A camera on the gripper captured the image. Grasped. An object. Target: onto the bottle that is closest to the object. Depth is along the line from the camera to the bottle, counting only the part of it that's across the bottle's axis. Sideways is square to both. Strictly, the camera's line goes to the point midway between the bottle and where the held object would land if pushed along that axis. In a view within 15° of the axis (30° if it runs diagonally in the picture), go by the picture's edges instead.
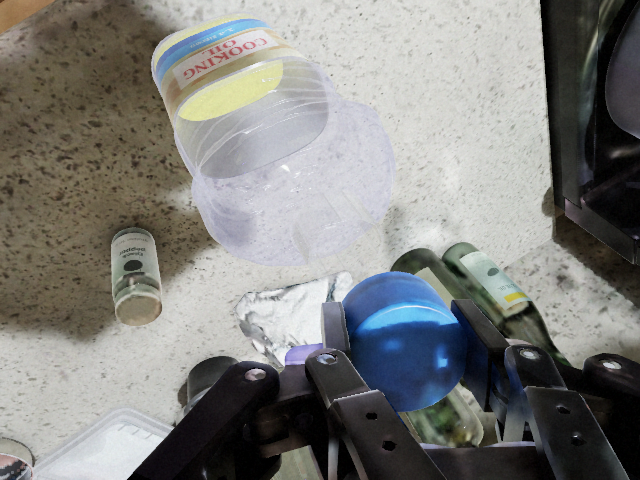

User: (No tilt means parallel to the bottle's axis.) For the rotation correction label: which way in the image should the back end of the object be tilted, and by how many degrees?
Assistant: Right, 5.0°
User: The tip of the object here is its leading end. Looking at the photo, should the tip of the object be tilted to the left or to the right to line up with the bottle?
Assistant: To the left.
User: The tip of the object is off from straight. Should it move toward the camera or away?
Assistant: toward
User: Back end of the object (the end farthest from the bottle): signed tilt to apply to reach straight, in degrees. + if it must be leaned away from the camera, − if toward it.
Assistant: 24.8°
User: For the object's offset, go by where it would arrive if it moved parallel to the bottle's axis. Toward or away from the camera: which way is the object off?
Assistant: Away from the camera
